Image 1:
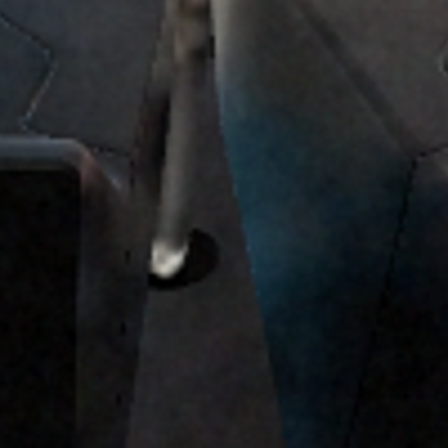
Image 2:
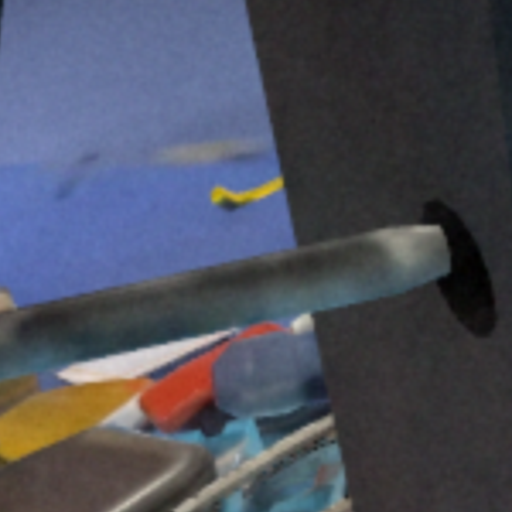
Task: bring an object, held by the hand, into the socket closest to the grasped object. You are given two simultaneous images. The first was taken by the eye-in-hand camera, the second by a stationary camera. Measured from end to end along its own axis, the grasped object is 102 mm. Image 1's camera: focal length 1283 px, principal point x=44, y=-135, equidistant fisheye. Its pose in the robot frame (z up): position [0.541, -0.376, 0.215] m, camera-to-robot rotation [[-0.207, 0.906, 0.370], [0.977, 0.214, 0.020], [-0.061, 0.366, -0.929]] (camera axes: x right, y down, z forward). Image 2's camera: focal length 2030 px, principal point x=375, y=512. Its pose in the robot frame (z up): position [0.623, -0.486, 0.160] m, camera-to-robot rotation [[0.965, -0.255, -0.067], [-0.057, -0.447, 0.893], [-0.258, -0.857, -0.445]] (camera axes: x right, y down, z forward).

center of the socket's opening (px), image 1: x=171, y=257
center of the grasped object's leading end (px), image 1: x=163, y=264
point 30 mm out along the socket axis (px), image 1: x=131, y=9
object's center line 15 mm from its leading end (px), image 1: x=174, y=153
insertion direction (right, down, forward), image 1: [0.17, 0.92, 0.35]
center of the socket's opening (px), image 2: x=458, y=269
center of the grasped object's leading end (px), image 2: x=443, y=248
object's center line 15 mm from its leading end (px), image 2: x=234, y=300
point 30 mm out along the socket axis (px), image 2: x=67, y=438
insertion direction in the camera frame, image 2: [0.87, -0.40, 0.27]
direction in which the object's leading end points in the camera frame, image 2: [0.96, -0.25, 0.14]
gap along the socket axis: 1.0 mm
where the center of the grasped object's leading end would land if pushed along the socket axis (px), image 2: x=455, y=243
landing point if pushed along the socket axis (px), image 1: x=165, y=271
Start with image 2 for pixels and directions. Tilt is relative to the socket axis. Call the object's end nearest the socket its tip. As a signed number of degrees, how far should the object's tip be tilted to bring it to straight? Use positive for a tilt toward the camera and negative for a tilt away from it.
-9°
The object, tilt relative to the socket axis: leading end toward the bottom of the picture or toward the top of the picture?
down
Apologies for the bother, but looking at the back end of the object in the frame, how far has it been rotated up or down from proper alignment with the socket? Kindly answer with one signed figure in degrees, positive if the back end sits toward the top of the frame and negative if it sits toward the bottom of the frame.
+9°
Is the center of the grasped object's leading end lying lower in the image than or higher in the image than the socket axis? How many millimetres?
1.7 mm higher
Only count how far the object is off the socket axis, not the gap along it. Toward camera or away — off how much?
1.5 mm toward the camera.
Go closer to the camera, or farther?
Farther.
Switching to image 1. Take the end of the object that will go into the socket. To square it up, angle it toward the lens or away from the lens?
Toward the lens
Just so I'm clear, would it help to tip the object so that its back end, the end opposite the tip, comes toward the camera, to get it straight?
No
